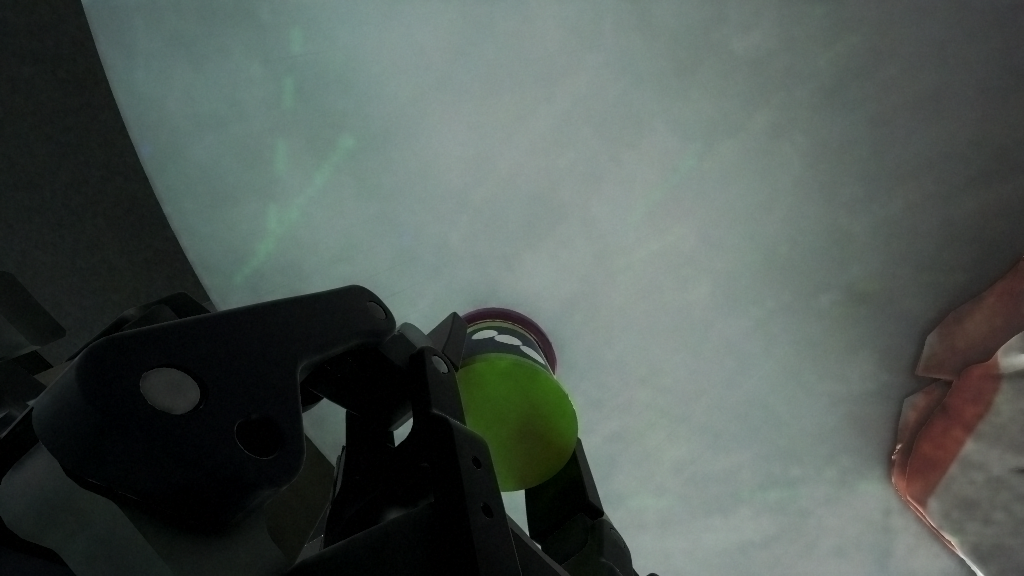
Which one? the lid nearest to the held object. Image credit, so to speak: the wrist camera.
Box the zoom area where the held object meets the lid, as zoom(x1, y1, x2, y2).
zoom(390, 250, 610, 470)
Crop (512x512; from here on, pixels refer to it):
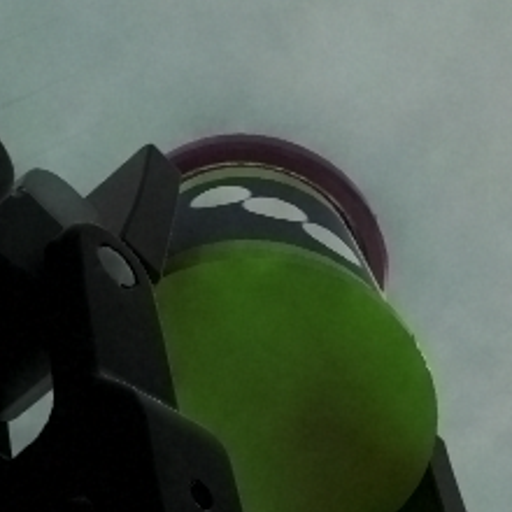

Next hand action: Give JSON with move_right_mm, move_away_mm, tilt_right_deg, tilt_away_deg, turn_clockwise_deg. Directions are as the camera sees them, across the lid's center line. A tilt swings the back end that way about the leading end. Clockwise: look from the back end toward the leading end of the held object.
{"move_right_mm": 0.4, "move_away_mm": 4.5, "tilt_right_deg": -3, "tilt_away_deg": 1, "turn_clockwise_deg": 0}
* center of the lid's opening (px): (248, 272)
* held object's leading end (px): (248, 260)
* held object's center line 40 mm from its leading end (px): (244, 388)
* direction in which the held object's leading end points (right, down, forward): [-0.02, -0.27, 0.96]
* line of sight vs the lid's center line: 26°
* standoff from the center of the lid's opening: 5 mm
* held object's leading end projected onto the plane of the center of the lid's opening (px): (250, 248)
